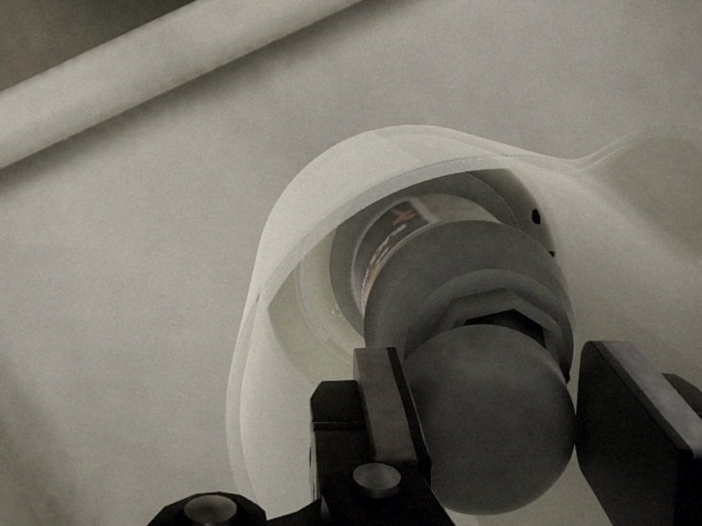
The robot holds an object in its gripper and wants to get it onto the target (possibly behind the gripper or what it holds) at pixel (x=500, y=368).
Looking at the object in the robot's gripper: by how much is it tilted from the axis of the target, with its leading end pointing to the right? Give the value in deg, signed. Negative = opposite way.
1
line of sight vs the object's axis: 28 deg
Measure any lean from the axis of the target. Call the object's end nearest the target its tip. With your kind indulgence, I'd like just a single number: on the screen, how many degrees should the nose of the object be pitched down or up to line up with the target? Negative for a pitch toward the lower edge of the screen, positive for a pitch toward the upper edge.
-3°
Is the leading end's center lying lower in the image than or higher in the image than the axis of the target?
lower
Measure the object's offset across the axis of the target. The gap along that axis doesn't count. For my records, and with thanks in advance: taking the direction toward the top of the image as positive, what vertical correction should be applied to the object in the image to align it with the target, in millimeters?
+5 mm
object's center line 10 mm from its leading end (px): (491, 441)
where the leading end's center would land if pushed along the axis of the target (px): (468, 396)
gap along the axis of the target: 7 mm
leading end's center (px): (477, 412)
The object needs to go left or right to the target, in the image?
Right
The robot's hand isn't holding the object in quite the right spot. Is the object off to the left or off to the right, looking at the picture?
It's off to the left.
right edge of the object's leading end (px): (569, 410)
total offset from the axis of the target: 7 mm
